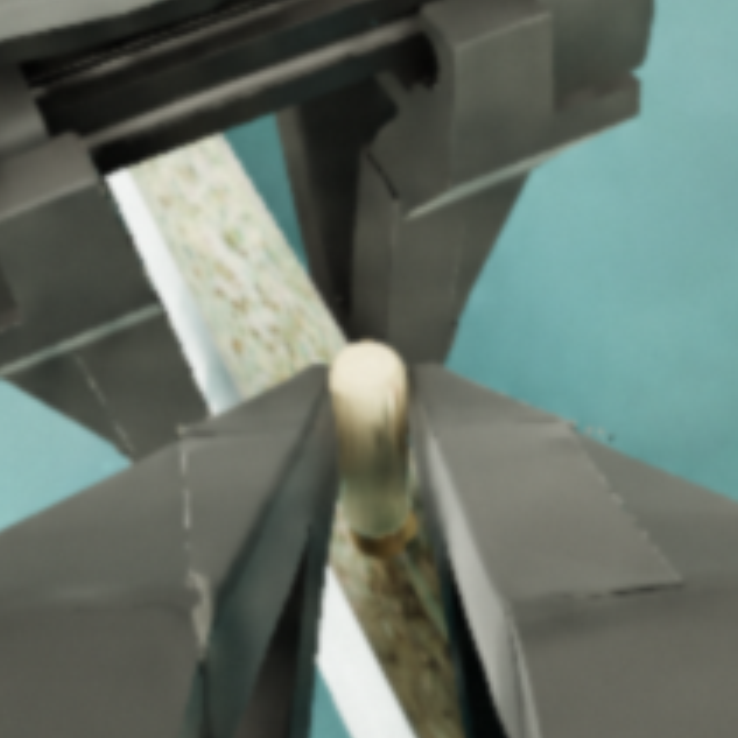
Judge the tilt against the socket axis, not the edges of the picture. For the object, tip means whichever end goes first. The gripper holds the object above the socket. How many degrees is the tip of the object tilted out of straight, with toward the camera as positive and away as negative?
+4°

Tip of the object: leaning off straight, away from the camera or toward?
Toward

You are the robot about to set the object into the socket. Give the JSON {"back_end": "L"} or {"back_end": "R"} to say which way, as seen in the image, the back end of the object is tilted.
{"back_end": "R"}

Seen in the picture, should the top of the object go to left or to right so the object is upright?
left

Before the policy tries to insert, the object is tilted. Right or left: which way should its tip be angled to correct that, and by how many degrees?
Right, 4 degrees

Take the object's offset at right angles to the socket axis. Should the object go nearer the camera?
No

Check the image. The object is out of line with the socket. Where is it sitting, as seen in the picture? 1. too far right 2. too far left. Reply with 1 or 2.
2
